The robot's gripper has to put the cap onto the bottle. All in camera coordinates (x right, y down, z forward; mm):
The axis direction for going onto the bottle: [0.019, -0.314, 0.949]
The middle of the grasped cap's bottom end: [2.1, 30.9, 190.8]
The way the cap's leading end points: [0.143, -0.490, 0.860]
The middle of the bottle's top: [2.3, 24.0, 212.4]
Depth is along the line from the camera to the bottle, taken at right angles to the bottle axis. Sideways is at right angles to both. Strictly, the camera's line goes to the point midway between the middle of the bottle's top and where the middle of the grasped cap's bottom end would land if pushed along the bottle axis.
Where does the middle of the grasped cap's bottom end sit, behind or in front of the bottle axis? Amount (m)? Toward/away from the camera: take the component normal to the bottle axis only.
0.0003 m in front
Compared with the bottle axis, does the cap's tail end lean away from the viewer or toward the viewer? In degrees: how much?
11° away
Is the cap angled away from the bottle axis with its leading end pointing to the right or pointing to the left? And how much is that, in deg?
7° right
